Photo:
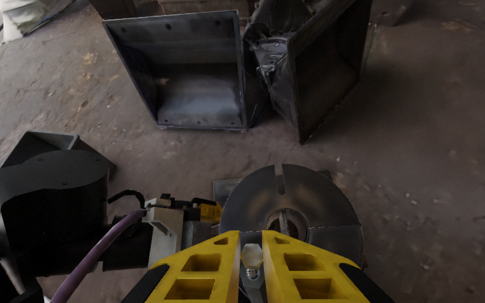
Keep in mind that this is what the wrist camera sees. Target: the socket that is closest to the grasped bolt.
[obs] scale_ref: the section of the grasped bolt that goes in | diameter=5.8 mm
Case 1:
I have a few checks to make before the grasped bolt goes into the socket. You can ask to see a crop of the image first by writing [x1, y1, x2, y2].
[200, 203, 300, 303]
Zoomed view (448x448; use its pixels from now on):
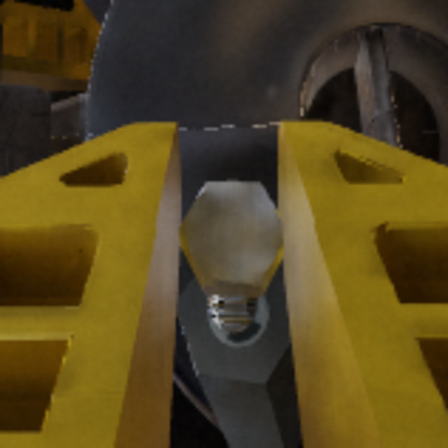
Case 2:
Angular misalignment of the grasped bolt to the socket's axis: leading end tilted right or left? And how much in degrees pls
Left, 5.9°
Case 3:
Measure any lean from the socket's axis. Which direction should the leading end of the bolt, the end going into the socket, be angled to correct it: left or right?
right
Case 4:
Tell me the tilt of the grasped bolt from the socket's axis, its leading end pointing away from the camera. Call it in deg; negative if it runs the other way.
3.4
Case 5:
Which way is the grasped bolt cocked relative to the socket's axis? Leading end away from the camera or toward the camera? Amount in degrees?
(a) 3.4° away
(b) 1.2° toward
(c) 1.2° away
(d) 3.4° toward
a
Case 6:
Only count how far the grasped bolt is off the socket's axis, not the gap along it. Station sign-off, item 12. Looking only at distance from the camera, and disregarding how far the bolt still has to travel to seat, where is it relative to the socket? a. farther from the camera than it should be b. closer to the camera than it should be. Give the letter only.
b
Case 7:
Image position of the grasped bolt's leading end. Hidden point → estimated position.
[232, 306]
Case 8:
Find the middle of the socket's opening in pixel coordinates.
[238, 312]
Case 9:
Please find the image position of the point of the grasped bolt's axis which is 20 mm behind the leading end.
[233, 244]
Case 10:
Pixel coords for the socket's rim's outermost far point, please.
[229, 285]
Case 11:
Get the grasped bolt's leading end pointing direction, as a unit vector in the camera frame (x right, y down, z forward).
[0.03, 0.74, 0.67]
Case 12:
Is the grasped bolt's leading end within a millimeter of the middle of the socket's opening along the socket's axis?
No
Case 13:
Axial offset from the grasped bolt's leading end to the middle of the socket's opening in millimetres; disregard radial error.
8.2 mm
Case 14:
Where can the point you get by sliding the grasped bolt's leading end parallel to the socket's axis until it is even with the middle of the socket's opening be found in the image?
[239, 329]
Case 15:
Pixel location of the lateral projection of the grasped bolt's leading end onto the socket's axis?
[231, 288]
